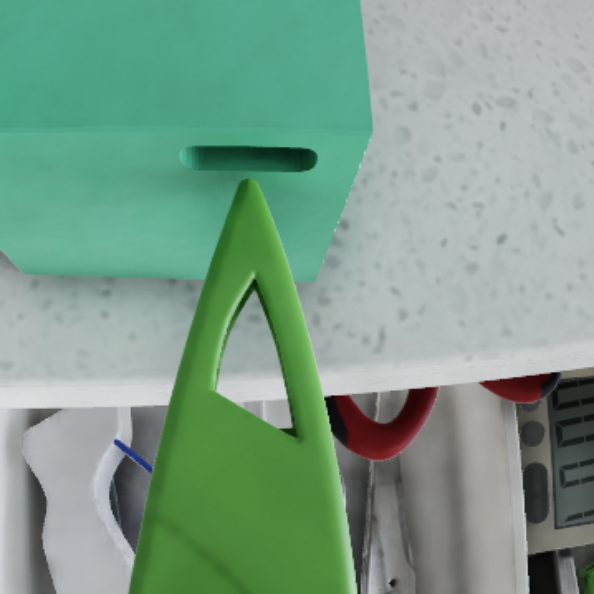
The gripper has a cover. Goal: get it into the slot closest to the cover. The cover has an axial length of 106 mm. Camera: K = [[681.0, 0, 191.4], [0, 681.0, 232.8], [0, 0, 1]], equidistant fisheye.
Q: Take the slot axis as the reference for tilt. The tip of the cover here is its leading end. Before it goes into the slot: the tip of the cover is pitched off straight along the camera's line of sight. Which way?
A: Away from the lens
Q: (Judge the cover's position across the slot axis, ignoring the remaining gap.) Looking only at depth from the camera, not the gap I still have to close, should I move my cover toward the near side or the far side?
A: Toward the near side.
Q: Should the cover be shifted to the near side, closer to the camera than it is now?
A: Yes
